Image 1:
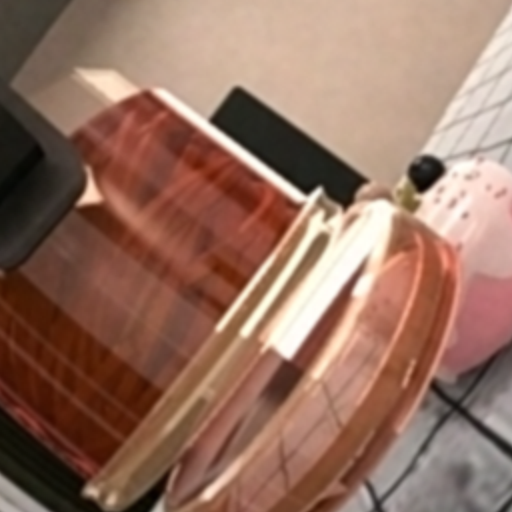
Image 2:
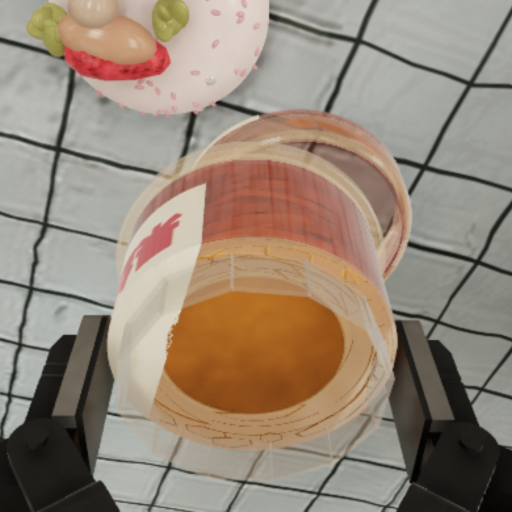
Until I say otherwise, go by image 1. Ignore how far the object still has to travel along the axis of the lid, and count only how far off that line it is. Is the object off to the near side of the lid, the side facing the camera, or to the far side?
far
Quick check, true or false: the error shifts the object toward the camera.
False
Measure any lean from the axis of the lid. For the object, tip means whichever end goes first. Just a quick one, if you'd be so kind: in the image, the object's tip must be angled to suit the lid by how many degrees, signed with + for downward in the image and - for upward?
-3°
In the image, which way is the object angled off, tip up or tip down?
Tip down
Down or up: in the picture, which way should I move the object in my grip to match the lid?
up
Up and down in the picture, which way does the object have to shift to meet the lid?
Up
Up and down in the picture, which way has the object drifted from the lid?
Down
